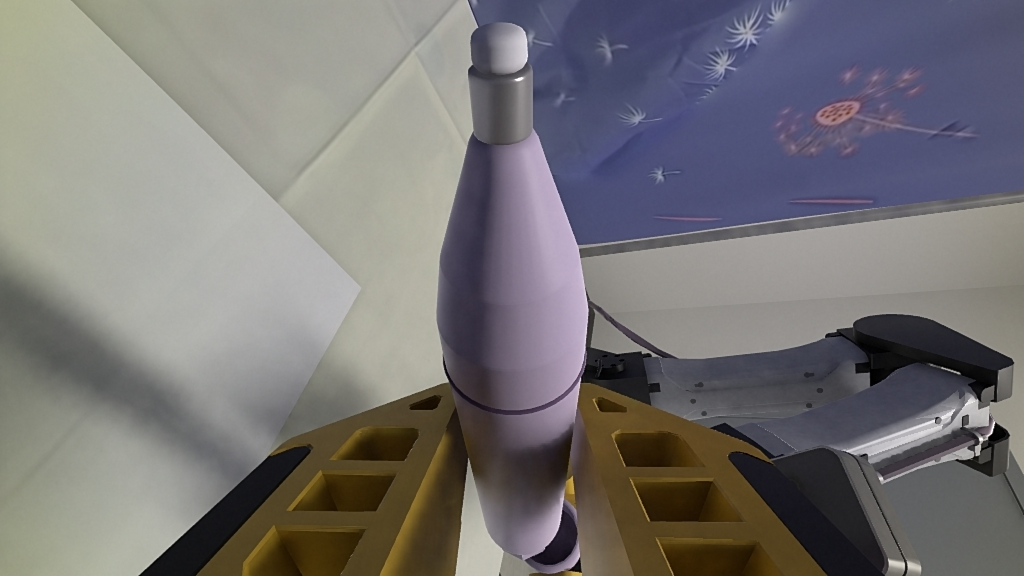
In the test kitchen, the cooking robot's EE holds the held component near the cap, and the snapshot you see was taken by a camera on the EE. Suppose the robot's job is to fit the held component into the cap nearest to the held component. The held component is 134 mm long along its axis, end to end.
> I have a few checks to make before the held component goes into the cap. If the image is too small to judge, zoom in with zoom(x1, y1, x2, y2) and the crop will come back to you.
zoom(410, 376, 610, 576)
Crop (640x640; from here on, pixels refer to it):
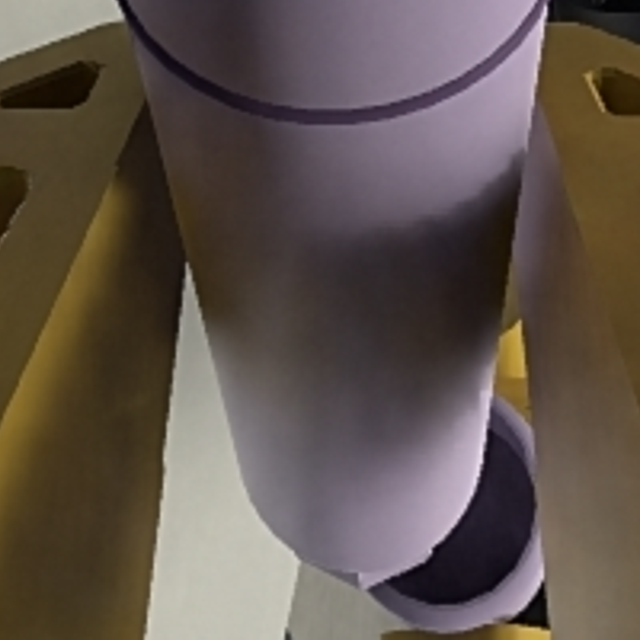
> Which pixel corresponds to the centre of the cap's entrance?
(440, 493)
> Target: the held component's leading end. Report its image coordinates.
(362, 486)
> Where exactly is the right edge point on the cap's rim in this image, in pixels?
(536, 490)
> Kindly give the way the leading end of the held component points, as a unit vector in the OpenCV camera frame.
[0.03, 0.70, 0.71]
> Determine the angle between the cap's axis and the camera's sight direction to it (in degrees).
10 degrees
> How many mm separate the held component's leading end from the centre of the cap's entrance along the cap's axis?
Unclear when looking along the axis: probably 0 to 10 mm. A look from the side would help.
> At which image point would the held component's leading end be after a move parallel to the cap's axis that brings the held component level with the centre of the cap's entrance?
(367, 495)
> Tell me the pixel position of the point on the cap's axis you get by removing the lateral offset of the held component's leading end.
(436, 485)
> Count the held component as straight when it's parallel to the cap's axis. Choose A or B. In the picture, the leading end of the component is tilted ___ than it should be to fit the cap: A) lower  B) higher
A
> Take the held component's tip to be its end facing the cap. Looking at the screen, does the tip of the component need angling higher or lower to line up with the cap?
Higher
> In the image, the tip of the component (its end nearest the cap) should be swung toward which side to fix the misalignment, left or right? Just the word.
right
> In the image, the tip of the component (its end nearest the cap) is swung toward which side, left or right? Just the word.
left
